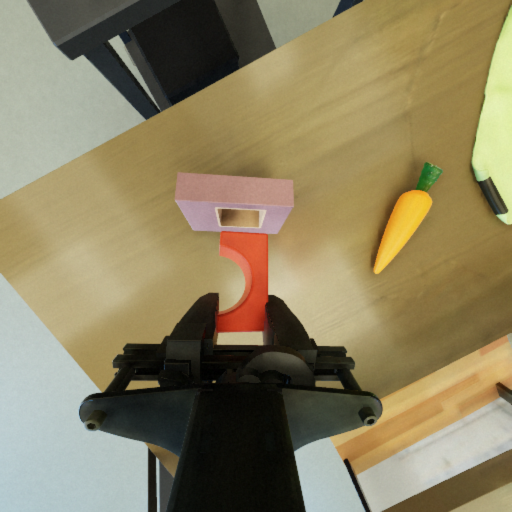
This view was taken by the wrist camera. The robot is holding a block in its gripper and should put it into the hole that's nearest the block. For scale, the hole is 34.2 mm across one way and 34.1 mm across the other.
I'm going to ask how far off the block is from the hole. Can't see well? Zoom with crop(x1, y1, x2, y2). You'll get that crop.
crop(90, 150, 370, 430)
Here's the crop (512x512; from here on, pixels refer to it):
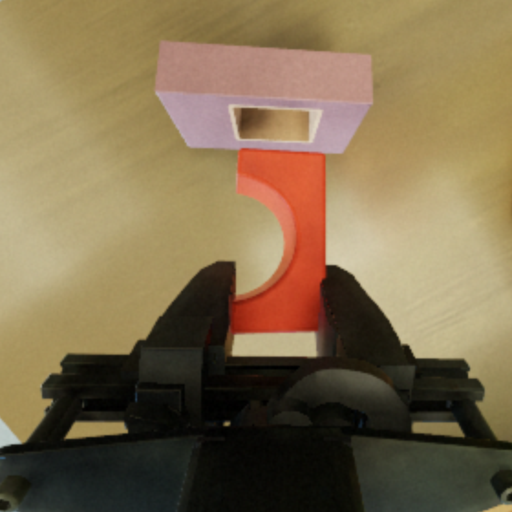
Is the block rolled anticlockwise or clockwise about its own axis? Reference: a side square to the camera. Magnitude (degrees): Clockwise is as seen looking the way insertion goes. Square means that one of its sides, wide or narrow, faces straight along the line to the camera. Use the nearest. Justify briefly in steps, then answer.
Across its leading end, its midline runs from (237, 159) to (316, 164)
Square to the camera, that would run from (237, 161) to (317, 162)
So it's rolled about 7° clockwise
Answer: 7° clockwise
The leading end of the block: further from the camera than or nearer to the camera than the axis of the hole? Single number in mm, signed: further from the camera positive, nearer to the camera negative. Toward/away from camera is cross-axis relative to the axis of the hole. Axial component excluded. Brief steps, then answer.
Leading end at (278, 162), hole at (275, 126)
Gap along the axis ≈ 23.6 mm
Pushed straight in, it lands at (279, 104)
Its miss has a component of 21.9 px nearer to the camera
Scale that way ≈ 1.03 px/mm
Offset = 21.9 / 1.03 = 21.3 mm
Answer: -21.3
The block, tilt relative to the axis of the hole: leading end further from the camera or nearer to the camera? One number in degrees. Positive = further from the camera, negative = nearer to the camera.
-1
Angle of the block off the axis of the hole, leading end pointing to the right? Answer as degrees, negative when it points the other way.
-1
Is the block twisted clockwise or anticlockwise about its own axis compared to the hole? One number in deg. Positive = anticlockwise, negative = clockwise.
-6
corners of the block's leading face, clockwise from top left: (238, 146), (326, 151), (308, 174), (236, 170)
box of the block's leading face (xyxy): [236, 146, 326, 174]
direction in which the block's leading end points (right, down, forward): [0.00, -0.98, 0.21]
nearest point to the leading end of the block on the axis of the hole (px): (273, 177)
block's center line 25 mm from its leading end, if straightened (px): (276, 228)
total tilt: 1°
